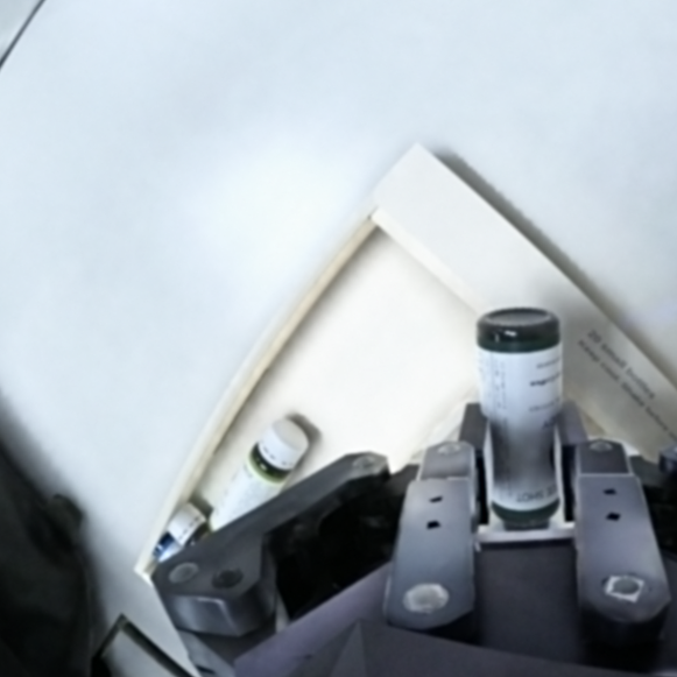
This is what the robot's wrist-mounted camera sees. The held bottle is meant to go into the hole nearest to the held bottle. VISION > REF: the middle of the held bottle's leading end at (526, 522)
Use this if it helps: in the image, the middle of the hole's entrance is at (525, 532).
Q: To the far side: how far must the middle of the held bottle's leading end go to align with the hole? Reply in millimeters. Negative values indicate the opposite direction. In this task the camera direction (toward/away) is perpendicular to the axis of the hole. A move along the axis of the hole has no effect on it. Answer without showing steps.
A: 1.5
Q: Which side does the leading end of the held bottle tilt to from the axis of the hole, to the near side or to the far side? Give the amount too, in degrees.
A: far side, 7.0 degrees
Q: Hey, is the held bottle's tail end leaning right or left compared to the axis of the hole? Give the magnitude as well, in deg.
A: left, 0.4 degrees
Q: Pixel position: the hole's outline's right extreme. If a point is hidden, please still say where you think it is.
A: (560, 530)
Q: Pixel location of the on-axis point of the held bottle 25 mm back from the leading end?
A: (523, 458)
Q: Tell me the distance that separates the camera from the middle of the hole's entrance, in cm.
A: 17.7 cm
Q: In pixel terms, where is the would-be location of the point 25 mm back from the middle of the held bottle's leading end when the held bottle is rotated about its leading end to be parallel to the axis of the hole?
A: (523, 454)
